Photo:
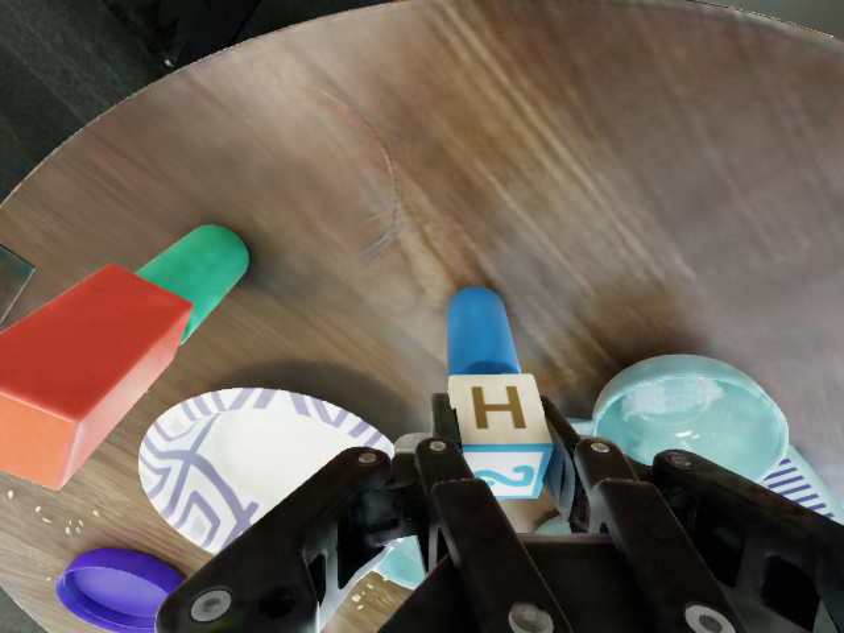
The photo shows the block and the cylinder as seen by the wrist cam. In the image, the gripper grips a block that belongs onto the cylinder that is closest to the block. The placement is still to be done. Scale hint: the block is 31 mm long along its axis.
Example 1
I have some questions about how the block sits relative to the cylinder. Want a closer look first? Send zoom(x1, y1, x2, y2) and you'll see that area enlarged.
zoom(380, 330, 560, 510)
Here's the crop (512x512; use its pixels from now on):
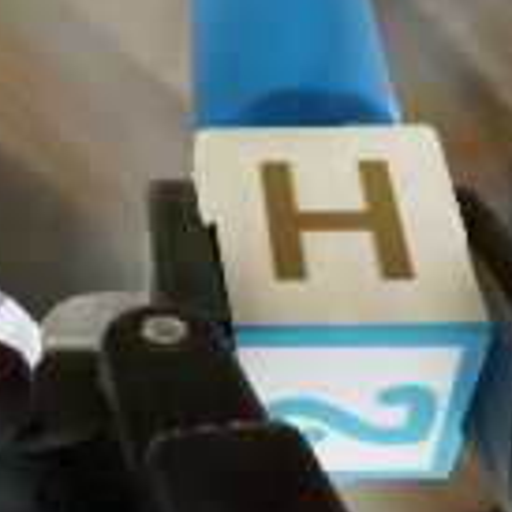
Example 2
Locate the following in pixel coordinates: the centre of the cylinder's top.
(300, 171)
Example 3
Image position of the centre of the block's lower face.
(303, 201)
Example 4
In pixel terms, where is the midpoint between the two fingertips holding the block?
(306, 254)
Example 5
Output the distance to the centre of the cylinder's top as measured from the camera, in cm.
17.9 cm
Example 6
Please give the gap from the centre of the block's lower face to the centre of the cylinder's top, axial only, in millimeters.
6.2 mm
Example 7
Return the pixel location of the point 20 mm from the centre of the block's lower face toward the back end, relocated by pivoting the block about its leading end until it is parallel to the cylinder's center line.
(319, 314)
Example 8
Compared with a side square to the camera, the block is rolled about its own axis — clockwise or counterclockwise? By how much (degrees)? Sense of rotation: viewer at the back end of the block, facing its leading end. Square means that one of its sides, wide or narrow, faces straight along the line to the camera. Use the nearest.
clockwise, 11°
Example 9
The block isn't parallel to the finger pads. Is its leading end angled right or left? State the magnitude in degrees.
0°
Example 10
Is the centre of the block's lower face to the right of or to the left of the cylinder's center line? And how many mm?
0.0 mm
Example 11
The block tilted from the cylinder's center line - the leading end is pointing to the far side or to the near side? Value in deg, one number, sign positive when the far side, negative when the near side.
-8
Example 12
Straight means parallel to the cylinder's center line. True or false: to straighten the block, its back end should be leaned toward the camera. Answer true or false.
true
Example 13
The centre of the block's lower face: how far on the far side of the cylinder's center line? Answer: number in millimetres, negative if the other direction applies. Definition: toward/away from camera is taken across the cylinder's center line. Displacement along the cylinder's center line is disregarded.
-0.1
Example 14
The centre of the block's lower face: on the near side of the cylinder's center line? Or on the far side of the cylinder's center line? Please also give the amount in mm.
near side, 0.1 mm
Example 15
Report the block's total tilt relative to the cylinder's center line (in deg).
8°
